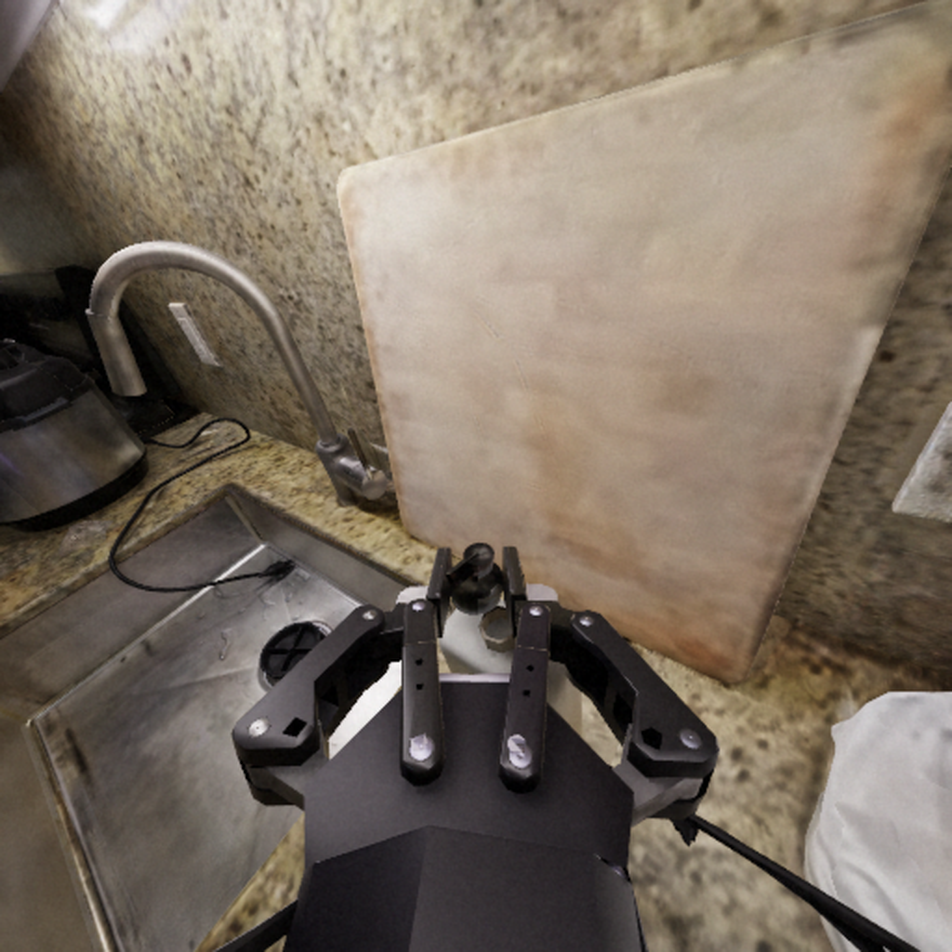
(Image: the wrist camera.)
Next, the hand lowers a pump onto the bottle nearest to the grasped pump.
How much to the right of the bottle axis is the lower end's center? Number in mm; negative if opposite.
-7.2

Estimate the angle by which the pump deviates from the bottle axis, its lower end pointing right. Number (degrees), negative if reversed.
-11

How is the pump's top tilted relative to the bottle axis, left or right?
right

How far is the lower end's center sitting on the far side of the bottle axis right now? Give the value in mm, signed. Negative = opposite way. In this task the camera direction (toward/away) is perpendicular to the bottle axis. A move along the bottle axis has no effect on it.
15.2

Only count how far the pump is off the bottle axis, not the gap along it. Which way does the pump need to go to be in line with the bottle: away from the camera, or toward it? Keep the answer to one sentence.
It needs to go toward the camera.

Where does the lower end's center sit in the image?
(476, 594)

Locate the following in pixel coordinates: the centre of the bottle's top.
(499, 623)

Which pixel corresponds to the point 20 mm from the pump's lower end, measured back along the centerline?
(478, 568)

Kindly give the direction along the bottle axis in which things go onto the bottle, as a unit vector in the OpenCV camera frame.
[0.17, 0.79, 0.60]

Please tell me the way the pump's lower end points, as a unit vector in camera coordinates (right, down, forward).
[-0.03, 0.79, 0.61]

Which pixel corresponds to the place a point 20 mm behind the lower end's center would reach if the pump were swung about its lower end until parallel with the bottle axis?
(469, 568)

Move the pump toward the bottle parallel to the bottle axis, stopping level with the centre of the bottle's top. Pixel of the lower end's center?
(478, 601)
